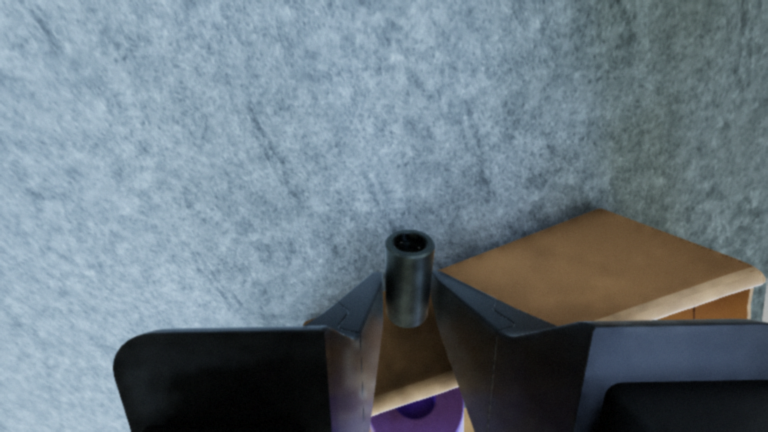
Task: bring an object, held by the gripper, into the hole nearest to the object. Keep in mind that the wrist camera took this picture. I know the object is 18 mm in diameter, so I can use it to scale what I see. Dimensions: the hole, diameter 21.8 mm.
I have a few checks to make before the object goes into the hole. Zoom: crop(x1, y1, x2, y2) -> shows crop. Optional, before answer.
crop(240, 102, 570, 432)
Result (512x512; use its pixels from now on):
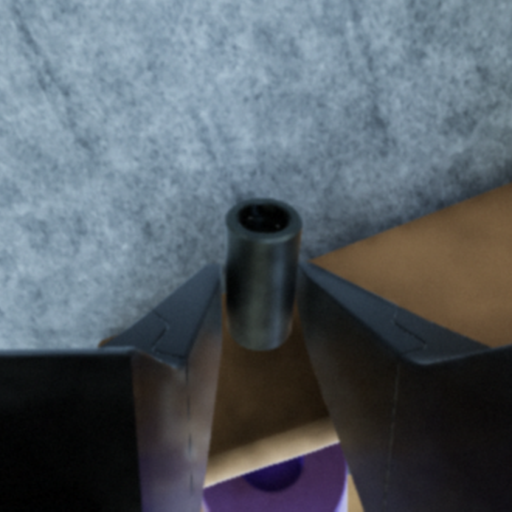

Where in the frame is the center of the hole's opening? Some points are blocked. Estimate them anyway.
(269, 454)

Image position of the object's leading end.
(258, 324)

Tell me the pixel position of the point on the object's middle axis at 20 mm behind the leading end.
(261, 269)

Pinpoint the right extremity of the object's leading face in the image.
(290, 323)

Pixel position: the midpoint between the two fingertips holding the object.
(253, 282)

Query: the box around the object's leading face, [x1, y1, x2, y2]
[226, 299, 291, 352]

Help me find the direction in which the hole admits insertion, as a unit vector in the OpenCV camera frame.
[0.11, 0.93, 0.34]

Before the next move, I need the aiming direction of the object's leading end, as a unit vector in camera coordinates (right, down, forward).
[0.01, 0.88, 0.48]

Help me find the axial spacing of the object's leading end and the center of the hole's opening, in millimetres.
52.9

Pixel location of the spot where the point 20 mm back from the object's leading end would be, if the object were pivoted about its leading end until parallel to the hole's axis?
(252, 262)

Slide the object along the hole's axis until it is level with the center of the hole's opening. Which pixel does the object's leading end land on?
(271, 455)

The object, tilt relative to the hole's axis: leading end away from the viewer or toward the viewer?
away

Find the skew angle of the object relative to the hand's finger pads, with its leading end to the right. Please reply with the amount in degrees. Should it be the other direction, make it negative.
0

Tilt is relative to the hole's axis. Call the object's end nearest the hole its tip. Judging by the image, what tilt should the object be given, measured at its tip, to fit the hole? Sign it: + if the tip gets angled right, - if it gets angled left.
6°

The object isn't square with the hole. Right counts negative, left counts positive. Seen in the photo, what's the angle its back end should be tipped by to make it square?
6°

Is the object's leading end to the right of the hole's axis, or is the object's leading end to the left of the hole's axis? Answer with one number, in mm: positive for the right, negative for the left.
0.5
